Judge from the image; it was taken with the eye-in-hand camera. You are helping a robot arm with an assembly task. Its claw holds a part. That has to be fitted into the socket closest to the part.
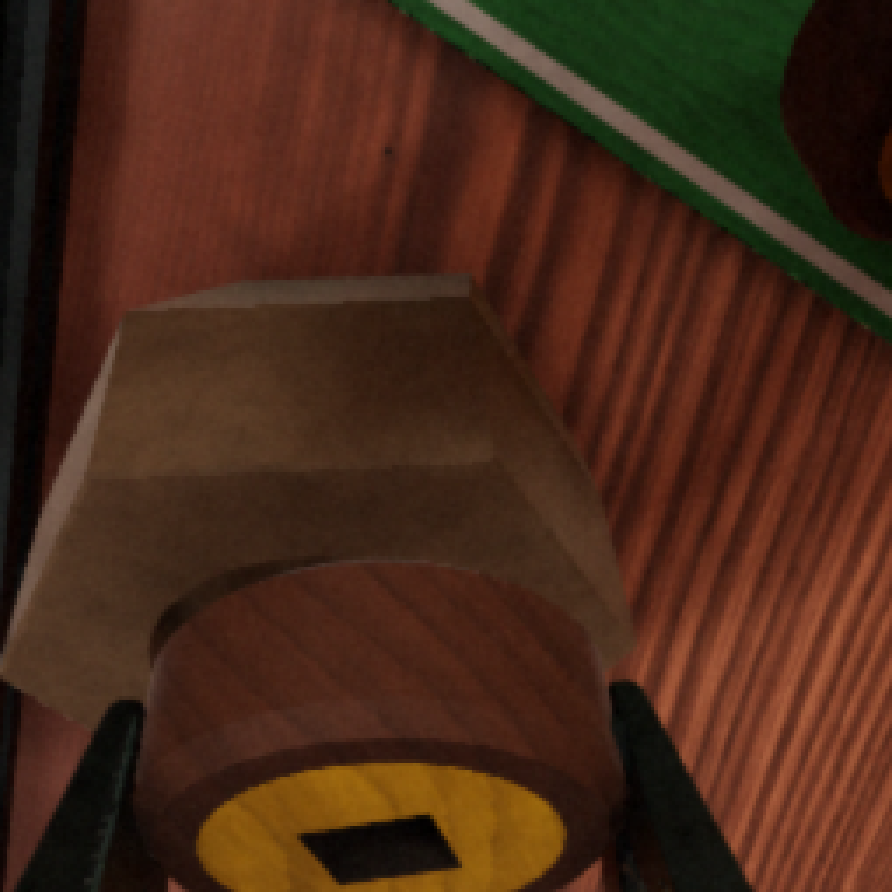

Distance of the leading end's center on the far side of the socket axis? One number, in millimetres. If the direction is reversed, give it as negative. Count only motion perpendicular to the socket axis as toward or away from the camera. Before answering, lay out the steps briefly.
Leading end at (378, 684), socket at (318, 664)
Gap along the axis ≈ 24.4 mm
Pushed straight in, it lands at (373, 529)
Its miss has a component of 133.0 px nearer to the camera
Scale that way ≈ 4.15 px/mm
Offset = 133.0 / 4.15 = 32.0 mm
Answer: -32.0
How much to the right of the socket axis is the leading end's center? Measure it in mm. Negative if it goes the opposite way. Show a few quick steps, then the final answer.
Leading end at (378, 684), socket at (318, 664)
Gap along the axis ≈ 24.4 mm
Pushed straight in, it lands at (373, 529)
Its miss has a component of 55.0 px to the right
Scale that way ≈ 6.84 px/mm
Offset = 55.0 / 6.84 = 8.0 mm
Answer: +8.0
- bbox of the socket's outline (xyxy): [148, 557, 484, 746]
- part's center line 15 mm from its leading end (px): (381, 804)
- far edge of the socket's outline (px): (322, 746)
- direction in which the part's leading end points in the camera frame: [-0.03, -0.75, 0.66]
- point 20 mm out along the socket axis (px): (317, 780)
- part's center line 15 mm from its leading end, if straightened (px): (382, 804)
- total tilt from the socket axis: 1 degree
